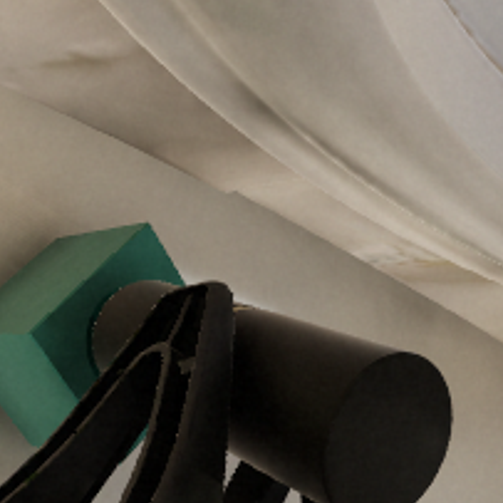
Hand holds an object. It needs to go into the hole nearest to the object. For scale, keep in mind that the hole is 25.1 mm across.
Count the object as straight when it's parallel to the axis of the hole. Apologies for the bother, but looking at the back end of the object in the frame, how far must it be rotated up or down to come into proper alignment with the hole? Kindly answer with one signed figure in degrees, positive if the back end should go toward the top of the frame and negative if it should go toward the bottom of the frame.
+11°
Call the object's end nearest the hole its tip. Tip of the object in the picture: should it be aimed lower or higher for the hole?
lower
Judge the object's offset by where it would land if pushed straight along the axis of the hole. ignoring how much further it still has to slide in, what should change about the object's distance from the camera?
make it farther
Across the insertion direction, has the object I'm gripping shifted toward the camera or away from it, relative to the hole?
It has shifted toward the camera.
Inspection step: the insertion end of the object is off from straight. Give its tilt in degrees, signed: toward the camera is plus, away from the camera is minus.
-11°
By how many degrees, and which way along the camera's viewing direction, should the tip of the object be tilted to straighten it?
11° toward the camera
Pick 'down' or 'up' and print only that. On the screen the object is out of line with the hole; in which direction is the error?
up
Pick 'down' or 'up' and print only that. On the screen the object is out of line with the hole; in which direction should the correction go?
down
